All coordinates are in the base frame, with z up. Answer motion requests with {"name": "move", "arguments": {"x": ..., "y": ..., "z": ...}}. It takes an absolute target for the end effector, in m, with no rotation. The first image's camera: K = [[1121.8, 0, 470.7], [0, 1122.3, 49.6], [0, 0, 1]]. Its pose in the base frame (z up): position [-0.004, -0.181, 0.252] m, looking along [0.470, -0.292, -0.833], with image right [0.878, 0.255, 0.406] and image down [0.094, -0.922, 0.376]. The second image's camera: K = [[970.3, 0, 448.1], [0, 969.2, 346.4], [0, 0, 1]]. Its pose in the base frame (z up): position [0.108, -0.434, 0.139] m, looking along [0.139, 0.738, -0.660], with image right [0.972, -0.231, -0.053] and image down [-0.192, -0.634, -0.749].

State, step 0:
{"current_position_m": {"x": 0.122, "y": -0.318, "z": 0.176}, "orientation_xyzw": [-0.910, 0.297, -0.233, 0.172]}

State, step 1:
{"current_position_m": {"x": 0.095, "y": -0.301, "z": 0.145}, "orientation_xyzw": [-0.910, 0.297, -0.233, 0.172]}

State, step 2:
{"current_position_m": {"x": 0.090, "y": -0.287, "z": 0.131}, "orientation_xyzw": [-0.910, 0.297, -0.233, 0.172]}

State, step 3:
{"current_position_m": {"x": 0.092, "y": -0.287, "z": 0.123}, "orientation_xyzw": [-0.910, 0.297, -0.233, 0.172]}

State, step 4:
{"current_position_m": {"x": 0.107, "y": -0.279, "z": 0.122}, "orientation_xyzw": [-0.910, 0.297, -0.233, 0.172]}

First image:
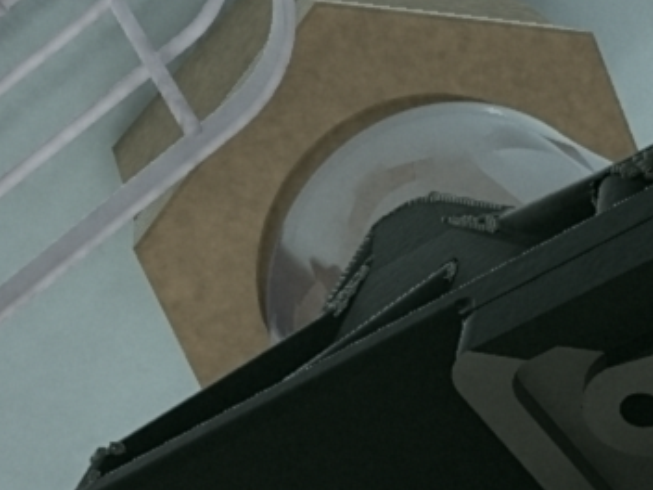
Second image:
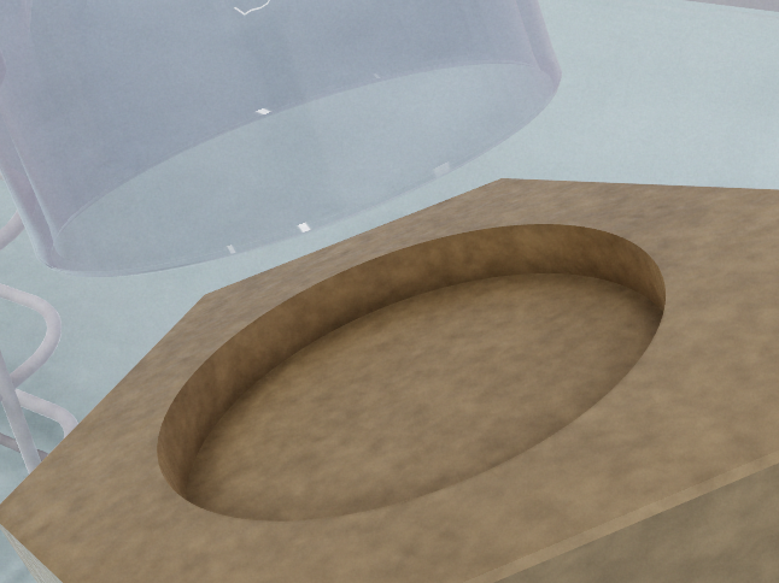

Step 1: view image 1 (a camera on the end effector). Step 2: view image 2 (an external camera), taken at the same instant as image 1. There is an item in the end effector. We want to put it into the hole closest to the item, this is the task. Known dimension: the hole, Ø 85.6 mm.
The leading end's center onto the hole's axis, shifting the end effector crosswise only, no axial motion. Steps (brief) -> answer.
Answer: Now at {"x": 0.107, "y": -0.279, "z": 0.122}
Move by {"x": 0.004, "y": -0.004, "z": 0.002}
x: 0.107 + 0.004 = 0.111
y: -0.279 - 0.004 = -0.283
z: 0.122 + 0.002 = 0.124
Answer: {"name": "move", "arguments": {"x": 0.111, "y": -0.283, "z": 0.124}}

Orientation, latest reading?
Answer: [-0.910, 0.297, -0.233, 0.172]

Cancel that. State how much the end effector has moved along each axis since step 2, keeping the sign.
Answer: {"x": 0.017, "y": 0.008, "z": -0.009}
